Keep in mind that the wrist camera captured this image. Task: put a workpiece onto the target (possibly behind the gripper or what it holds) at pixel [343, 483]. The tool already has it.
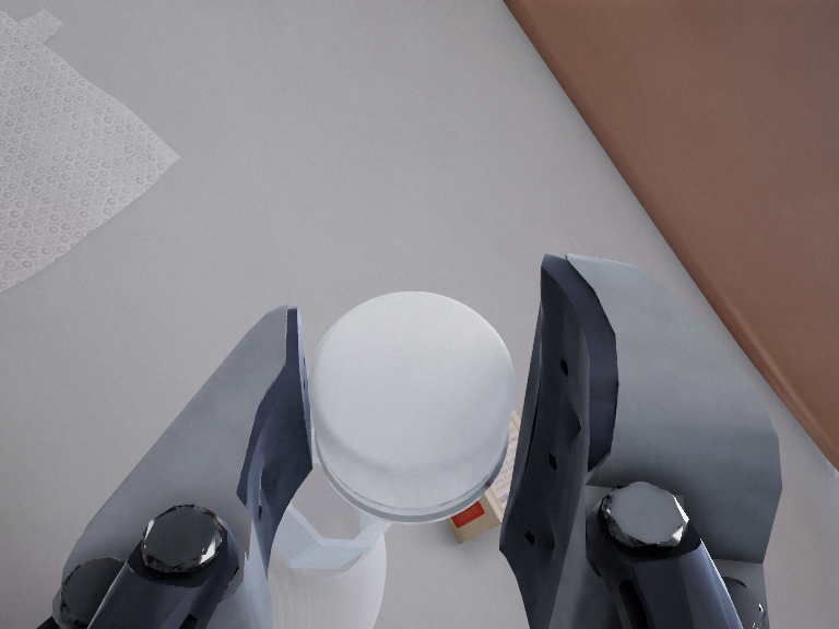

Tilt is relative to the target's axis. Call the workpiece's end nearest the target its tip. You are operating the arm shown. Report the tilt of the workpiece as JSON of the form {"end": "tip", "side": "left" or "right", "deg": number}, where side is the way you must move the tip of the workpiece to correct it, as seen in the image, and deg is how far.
{"end": "tip", "side": "left", "deg": 26}
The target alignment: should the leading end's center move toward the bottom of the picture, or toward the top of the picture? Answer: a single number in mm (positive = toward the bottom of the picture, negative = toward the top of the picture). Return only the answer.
0
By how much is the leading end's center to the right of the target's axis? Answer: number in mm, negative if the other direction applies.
0
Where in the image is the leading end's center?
[411, 429]
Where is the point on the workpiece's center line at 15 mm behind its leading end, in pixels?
[410, 391]
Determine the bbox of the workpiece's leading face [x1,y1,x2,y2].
[315, 345, 508, 524]
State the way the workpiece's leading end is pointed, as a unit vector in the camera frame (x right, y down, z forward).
[0.00, 0.51, 0.86]
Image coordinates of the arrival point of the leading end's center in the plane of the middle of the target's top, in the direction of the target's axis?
[345, 484]
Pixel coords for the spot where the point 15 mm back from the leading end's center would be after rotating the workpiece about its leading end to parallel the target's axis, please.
[454, 395]
